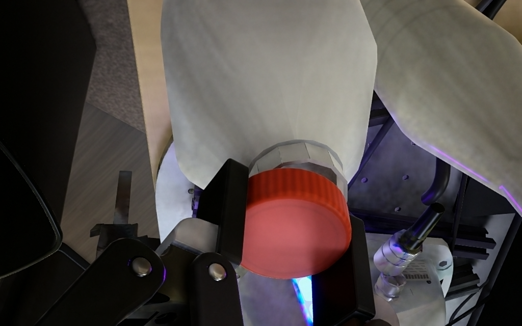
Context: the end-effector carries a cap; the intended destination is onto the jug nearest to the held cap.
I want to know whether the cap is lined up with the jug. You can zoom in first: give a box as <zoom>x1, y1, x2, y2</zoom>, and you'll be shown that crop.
<zoom>150, 66, 410, 326</zoom>
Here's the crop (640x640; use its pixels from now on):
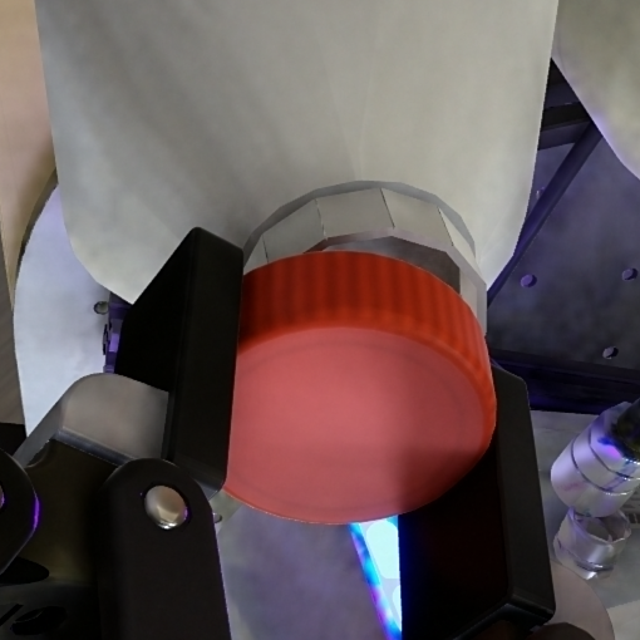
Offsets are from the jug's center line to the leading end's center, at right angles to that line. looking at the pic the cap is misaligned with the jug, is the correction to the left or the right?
to the right
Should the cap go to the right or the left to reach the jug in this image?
The right
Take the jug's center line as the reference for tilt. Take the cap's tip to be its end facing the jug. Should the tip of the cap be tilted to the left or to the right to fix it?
The tip should be tilted to the left.
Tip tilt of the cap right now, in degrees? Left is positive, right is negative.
-9°
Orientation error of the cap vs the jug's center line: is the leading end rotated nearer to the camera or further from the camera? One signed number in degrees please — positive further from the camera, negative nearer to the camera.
-1
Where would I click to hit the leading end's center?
x=335, y=358
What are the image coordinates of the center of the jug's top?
x=367, y=330
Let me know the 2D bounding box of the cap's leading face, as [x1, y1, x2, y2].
[188, 244, 484, 455]
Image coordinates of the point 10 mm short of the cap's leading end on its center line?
x=337, y=414
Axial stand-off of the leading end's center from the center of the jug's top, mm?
5 mm
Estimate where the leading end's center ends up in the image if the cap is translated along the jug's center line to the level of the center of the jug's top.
x=329, y=335
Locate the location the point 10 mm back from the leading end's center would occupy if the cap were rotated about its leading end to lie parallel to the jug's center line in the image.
x=348, y=410
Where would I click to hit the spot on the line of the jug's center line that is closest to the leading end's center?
x=374, y=352
